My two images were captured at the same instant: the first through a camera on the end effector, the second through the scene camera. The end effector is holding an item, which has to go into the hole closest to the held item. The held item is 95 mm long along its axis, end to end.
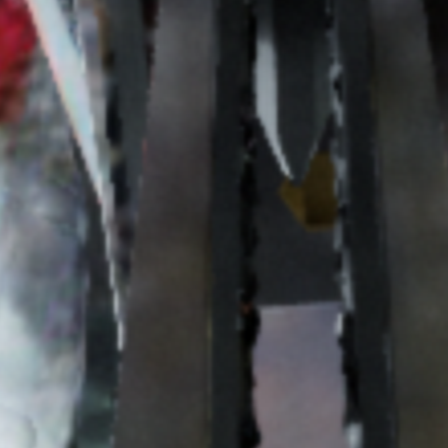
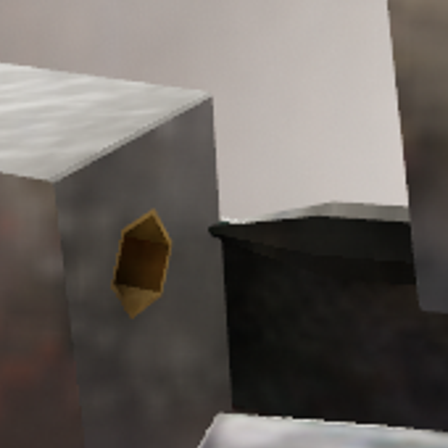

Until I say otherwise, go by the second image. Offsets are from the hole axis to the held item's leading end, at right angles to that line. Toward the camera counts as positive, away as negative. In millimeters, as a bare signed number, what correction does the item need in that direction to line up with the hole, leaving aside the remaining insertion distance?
1.7

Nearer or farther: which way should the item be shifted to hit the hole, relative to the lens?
Nearer

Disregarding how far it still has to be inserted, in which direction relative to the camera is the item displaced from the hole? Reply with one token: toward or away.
away

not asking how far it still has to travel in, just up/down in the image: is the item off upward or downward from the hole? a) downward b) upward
b

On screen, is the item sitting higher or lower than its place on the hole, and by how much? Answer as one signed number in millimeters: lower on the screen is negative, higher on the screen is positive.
+4.8 mm

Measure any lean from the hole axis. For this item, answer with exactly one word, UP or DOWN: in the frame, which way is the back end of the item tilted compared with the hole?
UP

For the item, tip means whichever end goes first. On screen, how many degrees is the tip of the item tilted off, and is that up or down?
5°, down

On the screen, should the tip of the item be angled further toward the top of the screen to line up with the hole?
Yes
